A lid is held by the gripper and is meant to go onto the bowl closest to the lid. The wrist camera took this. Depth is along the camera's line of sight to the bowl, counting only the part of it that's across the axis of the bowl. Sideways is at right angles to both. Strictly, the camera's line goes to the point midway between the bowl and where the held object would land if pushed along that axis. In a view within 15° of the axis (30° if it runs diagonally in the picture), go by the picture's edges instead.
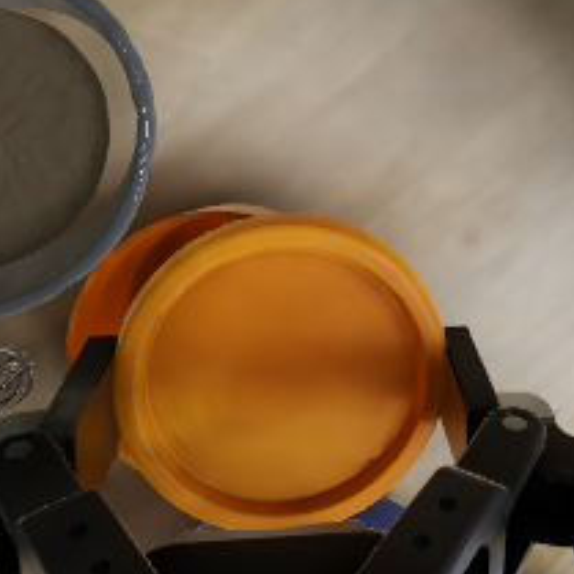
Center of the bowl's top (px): x=218, y=354
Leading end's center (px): x=285, y=371
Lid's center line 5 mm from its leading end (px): x=285, y=380
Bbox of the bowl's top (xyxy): [66, 211, 367, 490]
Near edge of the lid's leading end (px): x=347, y=220
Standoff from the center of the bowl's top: 9.9 mm
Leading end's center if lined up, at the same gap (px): x=208, y=372
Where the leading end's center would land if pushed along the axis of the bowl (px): x=290, y=353
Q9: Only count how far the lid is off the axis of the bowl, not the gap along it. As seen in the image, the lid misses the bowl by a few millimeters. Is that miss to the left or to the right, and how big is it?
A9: To the right, 17.0 mm
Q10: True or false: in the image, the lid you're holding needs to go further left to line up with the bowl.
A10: True
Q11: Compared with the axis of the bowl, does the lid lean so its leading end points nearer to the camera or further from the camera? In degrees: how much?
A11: Further, 3 deg
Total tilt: 6 deg
